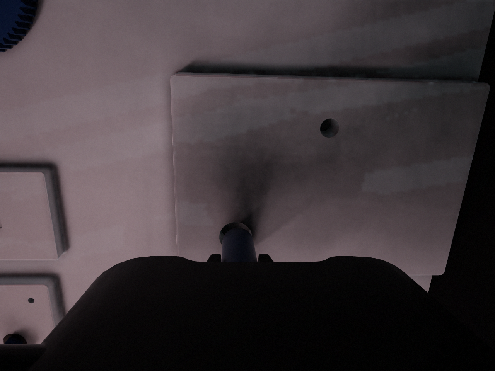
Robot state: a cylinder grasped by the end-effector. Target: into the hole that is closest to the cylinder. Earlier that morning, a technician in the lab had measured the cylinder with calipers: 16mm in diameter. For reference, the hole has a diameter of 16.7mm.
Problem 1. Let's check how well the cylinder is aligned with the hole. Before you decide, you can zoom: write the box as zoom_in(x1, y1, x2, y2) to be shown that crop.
zoom_in(180, 190, 280, 290)
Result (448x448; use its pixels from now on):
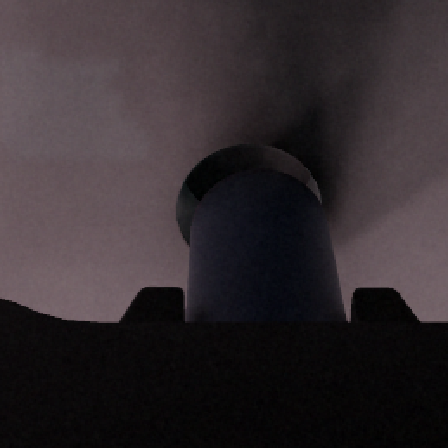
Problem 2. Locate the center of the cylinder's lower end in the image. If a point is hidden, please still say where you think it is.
(259, 234)
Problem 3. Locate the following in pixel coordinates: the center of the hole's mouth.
(249, 210)
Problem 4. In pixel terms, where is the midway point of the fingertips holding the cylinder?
(256, 329)
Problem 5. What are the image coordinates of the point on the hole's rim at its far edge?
(252, 273)
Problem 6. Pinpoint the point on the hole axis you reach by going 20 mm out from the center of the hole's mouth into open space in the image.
(253, 299)
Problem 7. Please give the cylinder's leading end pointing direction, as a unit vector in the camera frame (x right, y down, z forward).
[-0.05, -0.18, 0.98]
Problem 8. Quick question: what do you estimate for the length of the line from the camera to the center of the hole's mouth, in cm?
19.4 cm
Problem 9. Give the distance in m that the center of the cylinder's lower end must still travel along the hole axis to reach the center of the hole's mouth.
0.003 m
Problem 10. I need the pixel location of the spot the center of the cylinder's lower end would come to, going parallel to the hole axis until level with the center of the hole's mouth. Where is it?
(258, 222)
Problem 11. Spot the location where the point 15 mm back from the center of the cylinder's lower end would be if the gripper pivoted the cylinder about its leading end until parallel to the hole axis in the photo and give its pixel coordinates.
(263, 302)
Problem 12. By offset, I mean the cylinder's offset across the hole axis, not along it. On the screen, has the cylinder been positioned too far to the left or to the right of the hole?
It has been positioned too far to the right.
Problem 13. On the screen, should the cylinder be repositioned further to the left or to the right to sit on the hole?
It should be repositioned further to the left.
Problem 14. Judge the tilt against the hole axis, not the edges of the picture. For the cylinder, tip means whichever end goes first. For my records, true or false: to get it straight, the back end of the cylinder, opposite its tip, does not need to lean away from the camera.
False
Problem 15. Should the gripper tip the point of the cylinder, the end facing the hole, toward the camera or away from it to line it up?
Toward the camera
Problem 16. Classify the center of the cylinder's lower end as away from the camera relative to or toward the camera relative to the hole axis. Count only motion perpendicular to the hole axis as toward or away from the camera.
Away
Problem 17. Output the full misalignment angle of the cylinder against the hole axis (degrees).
10
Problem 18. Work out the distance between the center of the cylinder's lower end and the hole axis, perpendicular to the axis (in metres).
0.002
